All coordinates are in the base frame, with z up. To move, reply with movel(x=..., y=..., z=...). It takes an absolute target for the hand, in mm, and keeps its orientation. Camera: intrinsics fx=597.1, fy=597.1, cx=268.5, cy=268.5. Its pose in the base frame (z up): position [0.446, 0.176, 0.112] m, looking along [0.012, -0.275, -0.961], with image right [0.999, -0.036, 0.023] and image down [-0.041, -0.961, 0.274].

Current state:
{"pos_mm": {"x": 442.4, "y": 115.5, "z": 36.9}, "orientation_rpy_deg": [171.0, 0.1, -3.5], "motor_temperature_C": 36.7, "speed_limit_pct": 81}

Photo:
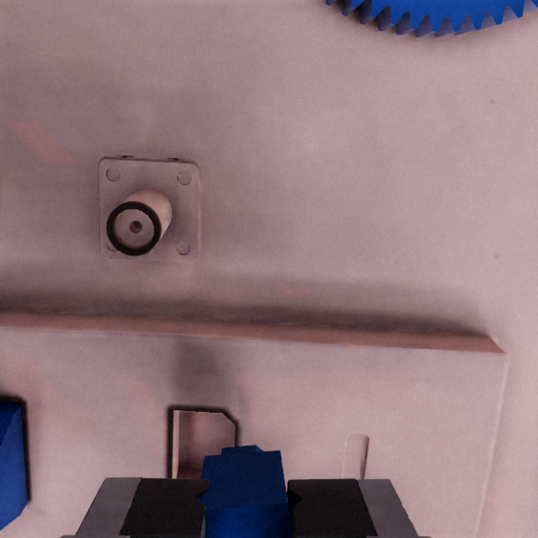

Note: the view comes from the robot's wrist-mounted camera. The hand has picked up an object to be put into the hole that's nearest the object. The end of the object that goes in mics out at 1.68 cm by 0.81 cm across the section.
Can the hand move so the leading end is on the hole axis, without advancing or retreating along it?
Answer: movel(x=433.8, y=116.0, z=36.9)
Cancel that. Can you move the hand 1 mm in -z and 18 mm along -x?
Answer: movel(x=424.4, y=115.5, z=35.9)
